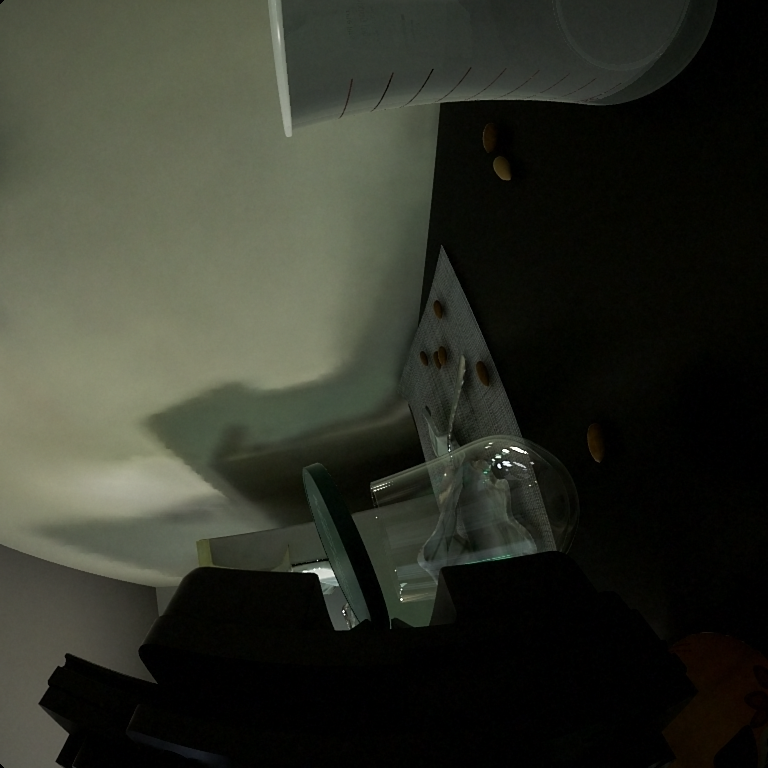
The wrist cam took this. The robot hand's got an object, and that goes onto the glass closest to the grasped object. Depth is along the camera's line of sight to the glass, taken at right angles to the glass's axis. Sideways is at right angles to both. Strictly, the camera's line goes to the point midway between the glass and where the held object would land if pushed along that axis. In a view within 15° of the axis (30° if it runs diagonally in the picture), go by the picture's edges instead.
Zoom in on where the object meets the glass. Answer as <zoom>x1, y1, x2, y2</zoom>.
<zoom>200, 420, 520, 740</zoom>
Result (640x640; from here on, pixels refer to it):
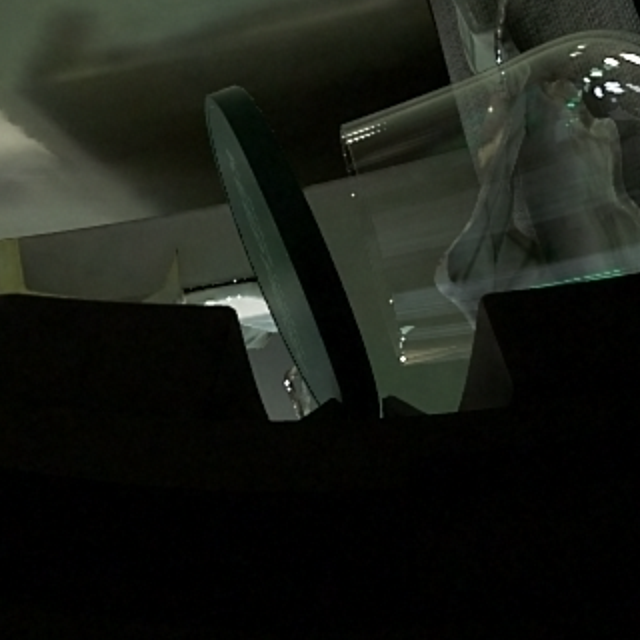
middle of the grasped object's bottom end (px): (296, 260)
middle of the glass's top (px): (369, 246)
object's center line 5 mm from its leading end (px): (276, 268)
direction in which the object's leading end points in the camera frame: [0.90, -0.25, 0.37]
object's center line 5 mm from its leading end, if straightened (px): (275, 265)
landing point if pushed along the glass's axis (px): (374, 243)

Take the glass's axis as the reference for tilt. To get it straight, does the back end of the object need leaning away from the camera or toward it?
Away from the camera

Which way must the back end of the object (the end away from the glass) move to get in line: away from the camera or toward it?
Away from the camera

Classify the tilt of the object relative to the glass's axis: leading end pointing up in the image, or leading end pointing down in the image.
up

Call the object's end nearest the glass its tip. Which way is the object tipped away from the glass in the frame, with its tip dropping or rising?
rising
